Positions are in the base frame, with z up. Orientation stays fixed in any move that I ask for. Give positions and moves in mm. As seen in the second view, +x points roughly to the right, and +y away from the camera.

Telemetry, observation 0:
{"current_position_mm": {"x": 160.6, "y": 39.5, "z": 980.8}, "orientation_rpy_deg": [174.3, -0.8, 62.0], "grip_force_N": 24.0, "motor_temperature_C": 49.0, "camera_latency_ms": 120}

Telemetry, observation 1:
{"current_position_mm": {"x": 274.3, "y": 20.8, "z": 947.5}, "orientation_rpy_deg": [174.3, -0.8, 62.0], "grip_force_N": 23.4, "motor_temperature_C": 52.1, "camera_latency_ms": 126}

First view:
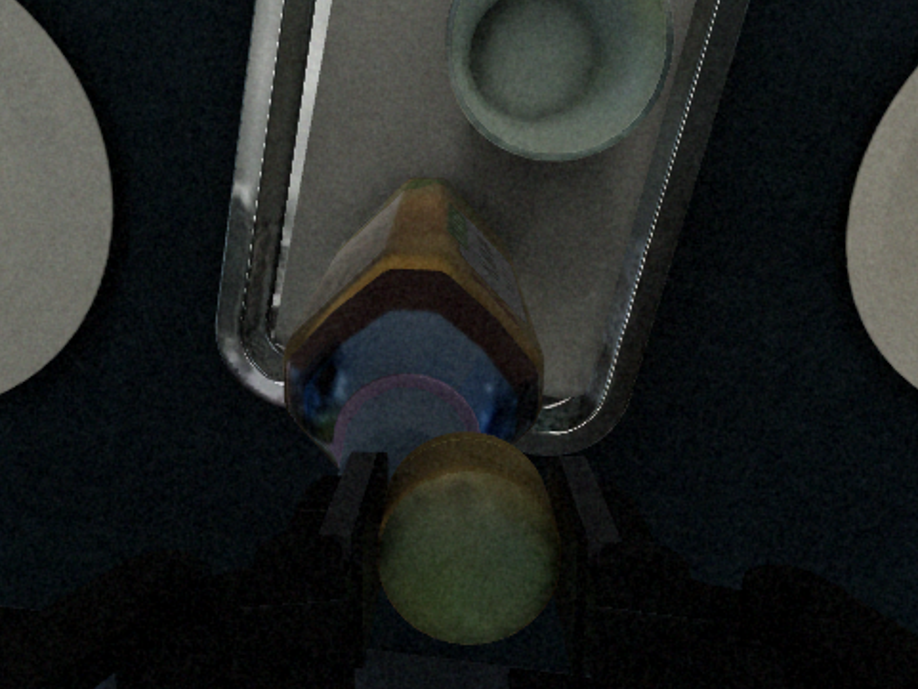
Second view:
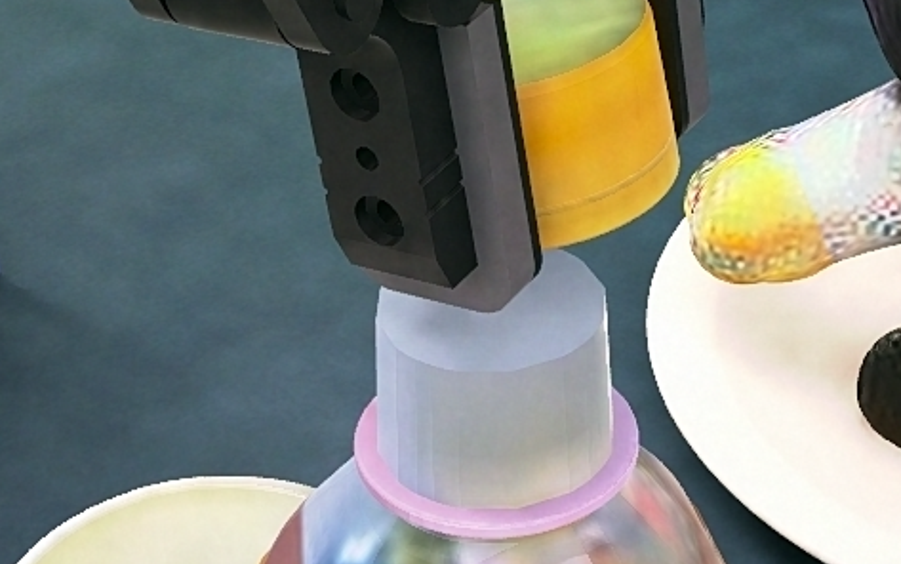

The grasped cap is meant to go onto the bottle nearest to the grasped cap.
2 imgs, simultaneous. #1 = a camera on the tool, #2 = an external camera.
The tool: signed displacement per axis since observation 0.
{"x": 113.7, "y": -18.7, "z": -33.3}
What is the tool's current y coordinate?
20.8
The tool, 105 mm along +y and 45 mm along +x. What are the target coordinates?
{"x": 319.3, "y": 125.8, "z": 947.5}
